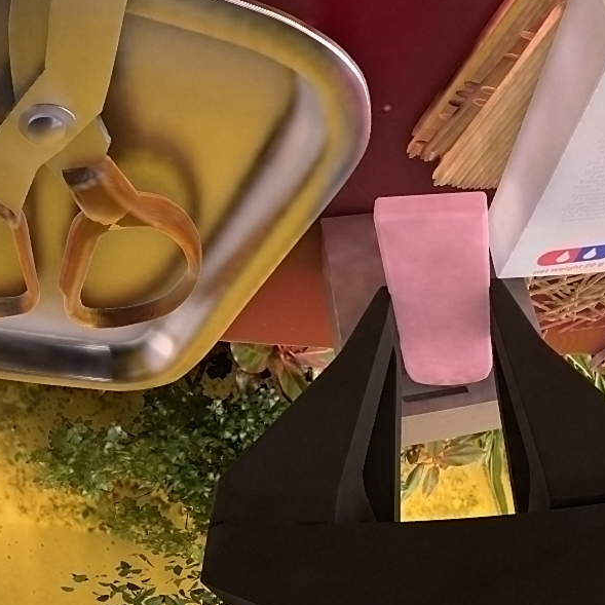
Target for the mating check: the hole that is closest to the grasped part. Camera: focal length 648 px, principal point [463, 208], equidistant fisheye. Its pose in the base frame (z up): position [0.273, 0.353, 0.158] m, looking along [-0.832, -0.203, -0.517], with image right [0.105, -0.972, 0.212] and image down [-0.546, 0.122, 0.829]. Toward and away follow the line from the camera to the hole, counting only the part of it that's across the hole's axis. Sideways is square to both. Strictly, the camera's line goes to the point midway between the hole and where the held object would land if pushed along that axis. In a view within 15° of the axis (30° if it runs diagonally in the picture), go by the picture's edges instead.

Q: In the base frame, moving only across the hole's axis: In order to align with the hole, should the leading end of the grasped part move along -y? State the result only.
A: No
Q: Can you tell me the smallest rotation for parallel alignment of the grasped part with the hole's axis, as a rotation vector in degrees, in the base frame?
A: [-1, -15, -10]
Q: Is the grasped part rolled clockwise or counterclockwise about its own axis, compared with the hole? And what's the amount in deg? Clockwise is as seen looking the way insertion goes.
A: Clockwise, 13°
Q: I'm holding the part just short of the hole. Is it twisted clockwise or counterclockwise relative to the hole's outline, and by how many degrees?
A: Clockwise, 13 degrees.
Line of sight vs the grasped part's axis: 32°
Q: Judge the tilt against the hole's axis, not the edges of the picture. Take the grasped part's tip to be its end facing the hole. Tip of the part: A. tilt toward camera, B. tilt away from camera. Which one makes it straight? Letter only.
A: B
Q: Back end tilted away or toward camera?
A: away
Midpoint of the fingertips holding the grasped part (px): [441, 300]
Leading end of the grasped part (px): [450, 376]
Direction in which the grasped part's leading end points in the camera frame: [0.05, 0.73, 0.68]
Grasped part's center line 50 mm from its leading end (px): [436, 257]
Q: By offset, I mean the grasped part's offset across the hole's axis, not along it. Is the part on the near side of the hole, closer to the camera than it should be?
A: No
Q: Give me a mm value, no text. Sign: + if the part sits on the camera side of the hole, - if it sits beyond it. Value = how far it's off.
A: -1
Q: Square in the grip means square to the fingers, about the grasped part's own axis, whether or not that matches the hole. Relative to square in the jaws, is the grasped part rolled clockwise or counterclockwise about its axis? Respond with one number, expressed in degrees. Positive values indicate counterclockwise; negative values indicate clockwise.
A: -2
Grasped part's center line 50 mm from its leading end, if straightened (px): [487, 301]
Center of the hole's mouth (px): [442, 382]
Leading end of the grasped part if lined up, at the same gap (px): [444, 378]
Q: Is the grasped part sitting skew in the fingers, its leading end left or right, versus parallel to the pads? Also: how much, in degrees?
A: 0°
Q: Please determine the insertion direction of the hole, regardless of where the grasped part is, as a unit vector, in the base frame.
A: [-1.00, 0.07, 0.00]
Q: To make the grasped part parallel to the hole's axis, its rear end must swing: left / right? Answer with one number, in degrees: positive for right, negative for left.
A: 17
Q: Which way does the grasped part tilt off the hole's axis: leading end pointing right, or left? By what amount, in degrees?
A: Right, 17°
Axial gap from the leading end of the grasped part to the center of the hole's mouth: 0.004 m
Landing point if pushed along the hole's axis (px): [448, 381]
